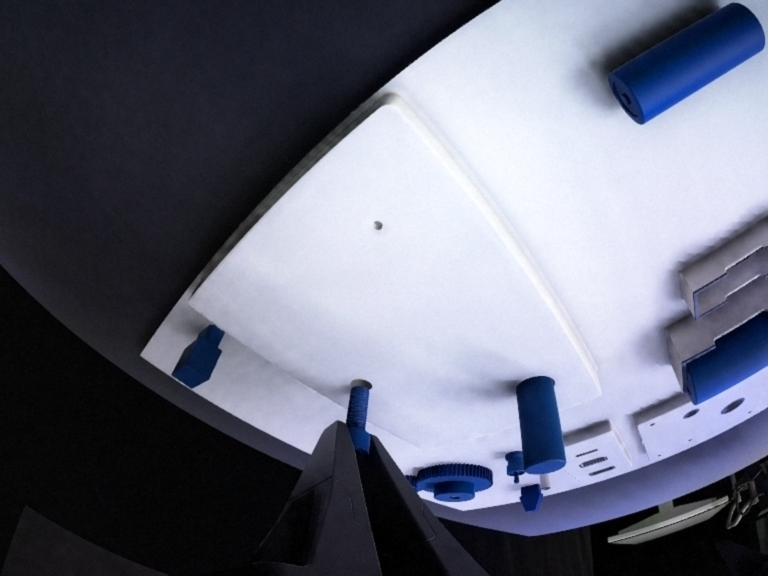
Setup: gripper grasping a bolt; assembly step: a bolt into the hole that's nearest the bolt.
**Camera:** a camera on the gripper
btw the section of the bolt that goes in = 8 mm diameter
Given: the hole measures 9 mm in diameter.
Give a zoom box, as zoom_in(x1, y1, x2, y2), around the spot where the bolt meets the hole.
zoom_in(320, 360, 420, 460)
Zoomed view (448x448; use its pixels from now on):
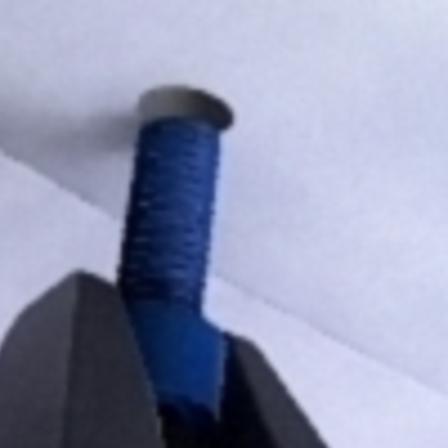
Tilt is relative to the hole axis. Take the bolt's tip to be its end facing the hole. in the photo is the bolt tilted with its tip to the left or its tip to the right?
left
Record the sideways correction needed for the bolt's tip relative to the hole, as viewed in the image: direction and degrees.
Right, 2°
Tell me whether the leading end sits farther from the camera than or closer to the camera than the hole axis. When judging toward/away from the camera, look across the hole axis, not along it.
farther
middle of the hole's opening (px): [184, 113]
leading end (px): [179, 138]
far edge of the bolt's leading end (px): [176, 159]
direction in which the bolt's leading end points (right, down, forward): [0.07, -0.67, 0.74]
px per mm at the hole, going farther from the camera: 5.3
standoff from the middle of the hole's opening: 0.7 mm
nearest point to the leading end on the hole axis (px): [183, 119]
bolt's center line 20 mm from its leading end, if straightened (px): [146, 327]
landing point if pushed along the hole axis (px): [180, 132]
